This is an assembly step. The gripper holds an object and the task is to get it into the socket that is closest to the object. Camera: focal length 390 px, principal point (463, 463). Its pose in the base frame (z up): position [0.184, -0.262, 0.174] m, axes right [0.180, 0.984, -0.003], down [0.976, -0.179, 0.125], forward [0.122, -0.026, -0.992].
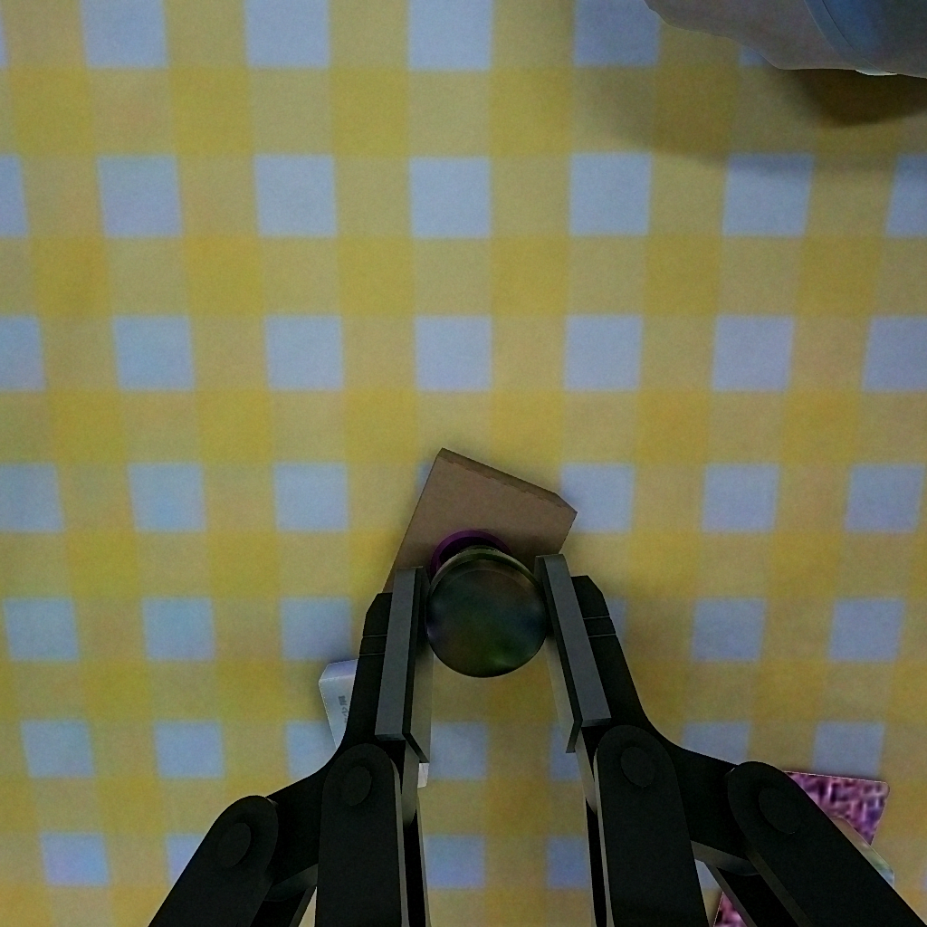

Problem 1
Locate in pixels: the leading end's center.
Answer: (481, 577)

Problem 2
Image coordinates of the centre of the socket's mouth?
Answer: (473, 571)

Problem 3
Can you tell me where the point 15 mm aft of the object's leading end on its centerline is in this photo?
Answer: (482, 596)

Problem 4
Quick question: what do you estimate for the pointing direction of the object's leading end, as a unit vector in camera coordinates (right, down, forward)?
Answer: [0.03, -0.06, 1.00]

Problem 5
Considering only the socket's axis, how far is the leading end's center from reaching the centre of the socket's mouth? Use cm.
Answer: 0.32 cm

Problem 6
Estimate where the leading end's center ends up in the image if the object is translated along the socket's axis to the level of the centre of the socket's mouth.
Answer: (481, 572)

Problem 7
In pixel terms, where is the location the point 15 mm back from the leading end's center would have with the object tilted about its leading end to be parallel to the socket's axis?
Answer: (484, 600)

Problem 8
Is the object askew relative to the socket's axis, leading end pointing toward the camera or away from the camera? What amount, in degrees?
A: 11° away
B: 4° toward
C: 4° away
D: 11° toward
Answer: C

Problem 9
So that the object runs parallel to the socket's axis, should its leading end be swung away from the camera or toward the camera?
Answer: Toward

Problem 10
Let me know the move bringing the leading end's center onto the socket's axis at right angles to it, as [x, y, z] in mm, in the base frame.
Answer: [-0.8, -2.3, 0.0]

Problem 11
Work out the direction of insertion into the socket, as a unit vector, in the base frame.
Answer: [0.00, 0.00, -1.00]

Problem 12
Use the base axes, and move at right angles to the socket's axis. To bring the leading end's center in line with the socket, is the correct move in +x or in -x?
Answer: -x

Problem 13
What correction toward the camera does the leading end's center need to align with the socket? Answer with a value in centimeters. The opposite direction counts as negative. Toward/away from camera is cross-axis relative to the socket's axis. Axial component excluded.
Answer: 0.06

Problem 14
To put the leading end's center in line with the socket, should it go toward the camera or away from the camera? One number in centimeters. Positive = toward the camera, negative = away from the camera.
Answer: 0.06

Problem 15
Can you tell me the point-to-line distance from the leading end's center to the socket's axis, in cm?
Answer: 0.25
